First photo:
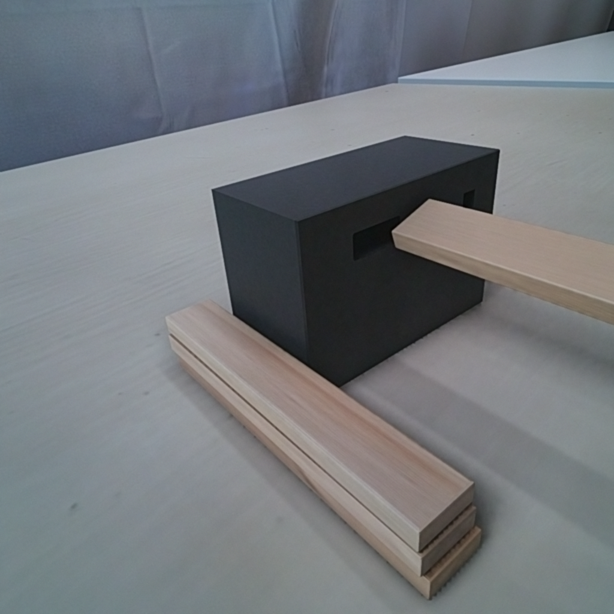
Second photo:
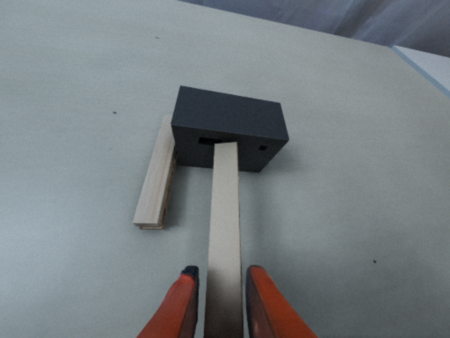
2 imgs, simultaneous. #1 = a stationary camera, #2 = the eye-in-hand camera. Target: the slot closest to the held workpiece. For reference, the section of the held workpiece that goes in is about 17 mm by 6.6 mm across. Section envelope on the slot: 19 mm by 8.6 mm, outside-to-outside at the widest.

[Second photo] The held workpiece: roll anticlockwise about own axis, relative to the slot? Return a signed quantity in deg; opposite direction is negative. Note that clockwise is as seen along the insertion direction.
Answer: 18.8
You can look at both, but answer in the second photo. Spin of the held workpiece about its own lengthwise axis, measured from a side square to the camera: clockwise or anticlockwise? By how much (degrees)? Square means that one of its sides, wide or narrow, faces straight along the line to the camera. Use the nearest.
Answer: 8.6 degrees anticlockwise
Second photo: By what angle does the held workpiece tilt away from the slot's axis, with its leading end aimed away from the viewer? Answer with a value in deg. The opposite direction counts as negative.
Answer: 0.2
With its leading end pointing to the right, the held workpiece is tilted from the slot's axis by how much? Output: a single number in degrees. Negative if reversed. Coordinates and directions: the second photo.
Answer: 0.3
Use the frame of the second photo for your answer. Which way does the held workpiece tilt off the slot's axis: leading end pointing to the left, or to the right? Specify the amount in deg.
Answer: 0.3 degrees right
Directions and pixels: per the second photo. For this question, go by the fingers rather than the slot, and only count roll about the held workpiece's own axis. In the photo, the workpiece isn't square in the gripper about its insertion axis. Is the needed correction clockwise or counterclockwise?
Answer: Clockwise
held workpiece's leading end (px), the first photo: x=412, y=222
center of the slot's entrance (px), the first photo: x=377, y=238
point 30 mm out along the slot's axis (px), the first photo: x=466, y=269
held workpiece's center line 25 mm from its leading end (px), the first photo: x=487, y=245
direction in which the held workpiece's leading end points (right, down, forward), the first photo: [-0.62, -0.35, 0.70]
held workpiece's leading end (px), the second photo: x=226, y=145
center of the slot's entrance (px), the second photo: x=210, y=141
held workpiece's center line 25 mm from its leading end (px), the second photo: x=225, y=174
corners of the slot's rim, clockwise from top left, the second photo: x=198, y=136, x=223, y=139, x=222, y=146, x=198, y=143
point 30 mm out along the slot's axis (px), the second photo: x=208, y=177
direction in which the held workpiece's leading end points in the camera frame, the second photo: [0.02, -0.89, 0.46]
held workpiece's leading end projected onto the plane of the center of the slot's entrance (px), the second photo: x=226, y=142
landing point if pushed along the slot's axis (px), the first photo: x=405, y=220
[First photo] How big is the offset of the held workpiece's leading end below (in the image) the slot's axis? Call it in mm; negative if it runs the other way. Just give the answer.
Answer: -7.2
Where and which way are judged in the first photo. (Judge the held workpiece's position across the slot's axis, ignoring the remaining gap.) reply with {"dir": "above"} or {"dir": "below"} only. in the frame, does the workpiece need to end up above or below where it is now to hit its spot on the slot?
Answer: {"dir": "below"}
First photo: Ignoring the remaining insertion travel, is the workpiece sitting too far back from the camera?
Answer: Yes.
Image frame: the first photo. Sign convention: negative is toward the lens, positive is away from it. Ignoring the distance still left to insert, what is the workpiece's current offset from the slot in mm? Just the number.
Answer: 9.6
